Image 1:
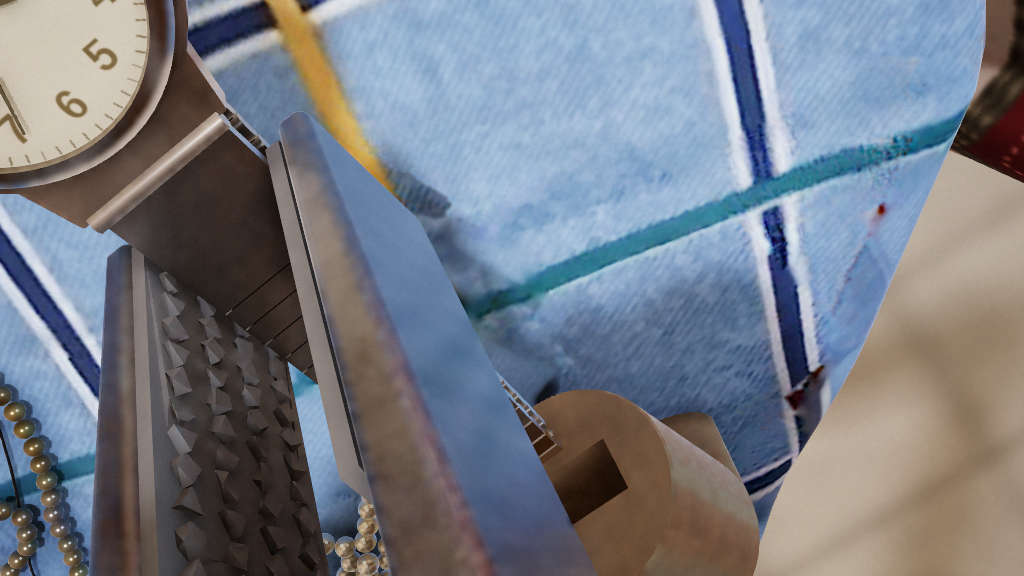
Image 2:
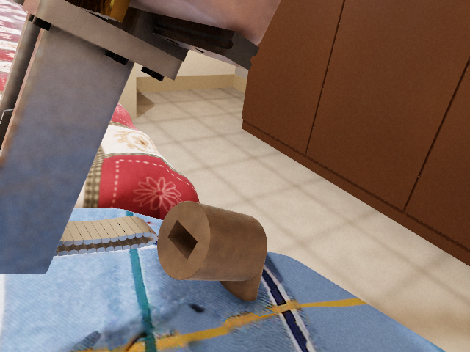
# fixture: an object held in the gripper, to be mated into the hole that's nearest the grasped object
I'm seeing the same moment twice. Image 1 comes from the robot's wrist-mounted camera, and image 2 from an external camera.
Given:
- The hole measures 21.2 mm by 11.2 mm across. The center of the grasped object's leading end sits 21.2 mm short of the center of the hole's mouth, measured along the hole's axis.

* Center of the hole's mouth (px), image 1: (571, 492)
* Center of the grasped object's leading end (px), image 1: (520, 475)
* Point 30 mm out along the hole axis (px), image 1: (484, 454)
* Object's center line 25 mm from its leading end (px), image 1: (433, 396)
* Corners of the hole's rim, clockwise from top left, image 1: (517, 496), (602, 438), (628, 487), (538, 547)
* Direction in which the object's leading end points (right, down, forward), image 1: [0.54, 0.61, 0.58]
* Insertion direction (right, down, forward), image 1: [0.53, 0.39, 0.75]
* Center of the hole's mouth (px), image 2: (182, 239)
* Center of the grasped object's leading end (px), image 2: (150, 230)
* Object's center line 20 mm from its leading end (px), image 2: (109, 233)
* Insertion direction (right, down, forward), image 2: [0.63, 0.23, 0.74]
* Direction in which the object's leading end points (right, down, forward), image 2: [0.78, 0.03, 0.62]
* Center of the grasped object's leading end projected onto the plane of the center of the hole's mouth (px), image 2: (183, 235)
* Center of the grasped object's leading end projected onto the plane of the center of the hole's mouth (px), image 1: (578, 500)

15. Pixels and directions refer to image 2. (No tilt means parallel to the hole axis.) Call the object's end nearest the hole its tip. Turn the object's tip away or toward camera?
away

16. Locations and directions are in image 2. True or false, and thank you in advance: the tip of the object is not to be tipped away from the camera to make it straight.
False

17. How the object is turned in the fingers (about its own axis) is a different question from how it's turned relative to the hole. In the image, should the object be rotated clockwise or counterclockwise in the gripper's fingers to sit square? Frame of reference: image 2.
clockwise

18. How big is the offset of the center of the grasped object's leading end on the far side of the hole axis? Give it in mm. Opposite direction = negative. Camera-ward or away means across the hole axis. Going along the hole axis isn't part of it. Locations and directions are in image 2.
-0.4

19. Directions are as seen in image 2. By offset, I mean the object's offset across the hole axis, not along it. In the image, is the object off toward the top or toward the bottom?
Top

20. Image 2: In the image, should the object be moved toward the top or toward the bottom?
Bottom

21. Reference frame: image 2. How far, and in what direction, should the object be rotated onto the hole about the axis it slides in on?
7 degrees clockwise

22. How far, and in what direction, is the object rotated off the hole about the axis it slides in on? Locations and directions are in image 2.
7 degrees counterclockwise

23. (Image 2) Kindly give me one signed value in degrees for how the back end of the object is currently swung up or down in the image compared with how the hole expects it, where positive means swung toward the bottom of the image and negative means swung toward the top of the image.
+11°

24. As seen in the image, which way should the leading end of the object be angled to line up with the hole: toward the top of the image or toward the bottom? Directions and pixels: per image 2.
bottom

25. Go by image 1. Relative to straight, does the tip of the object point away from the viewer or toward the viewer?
toward

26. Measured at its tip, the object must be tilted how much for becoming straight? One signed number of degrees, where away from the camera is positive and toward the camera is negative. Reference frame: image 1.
+9°

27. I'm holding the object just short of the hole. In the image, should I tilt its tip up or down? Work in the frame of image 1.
Up

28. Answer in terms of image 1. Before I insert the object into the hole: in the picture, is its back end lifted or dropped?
Lifted
